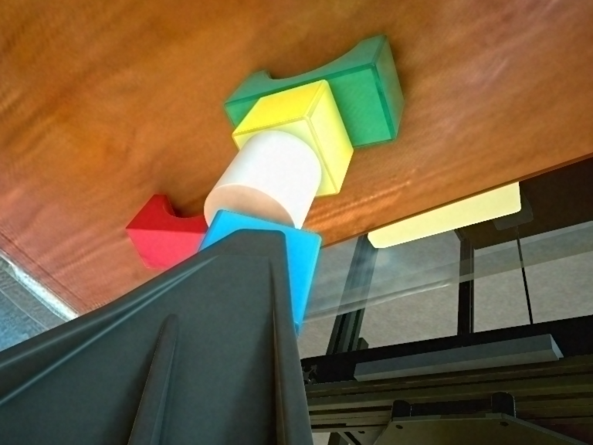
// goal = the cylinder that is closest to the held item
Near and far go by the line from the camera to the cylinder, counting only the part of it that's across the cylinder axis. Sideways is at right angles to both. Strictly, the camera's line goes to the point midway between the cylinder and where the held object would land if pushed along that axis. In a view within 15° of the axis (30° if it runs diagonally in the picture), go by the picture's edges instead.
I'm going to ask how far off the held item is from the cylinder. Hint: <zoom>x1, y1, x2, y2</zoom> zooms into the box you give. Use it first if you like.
<zoom>130, 100, 380, 350</zoom>
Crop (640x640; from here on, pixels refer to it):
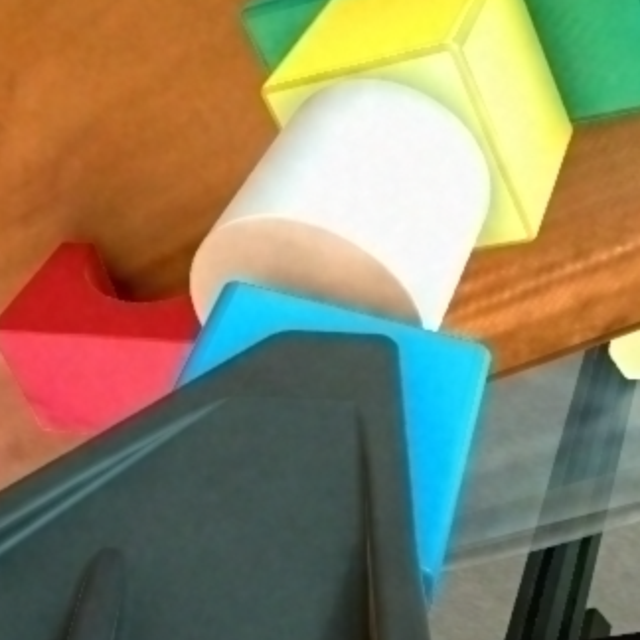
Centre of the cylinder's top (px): [305, 319]
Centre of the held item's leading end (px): [345, 401]
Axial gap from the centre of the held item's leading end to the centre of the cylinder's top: 5 mm
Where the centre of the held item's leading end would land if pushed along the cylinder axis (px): [360, 368]
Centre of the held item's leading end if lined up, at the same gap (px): [287, 351]
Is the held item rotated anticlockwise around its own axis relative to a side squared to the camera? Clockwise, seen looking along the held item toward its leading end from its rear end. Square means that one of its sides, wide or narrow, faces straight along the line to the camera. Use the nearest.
Yes
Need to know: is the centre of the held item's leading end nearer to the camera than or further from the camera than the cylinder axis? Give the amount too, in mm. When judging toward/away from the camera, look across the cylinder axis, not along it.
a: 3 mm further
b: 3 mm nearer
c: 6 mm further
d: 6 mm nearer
a
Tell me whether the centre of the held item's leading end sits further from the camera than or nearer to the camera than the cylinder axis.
Further
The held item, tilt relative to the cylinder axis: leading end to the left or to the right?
Left
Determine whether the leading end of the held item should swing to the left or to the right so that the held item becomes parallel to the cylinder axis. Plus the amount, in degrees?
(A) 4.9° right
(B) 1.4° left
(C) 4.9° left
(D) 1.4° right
A
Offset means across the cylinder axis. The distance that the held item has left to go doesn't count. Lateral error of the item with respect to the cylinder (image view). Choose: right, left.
Right
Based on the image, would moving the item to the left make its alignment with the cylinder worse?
No
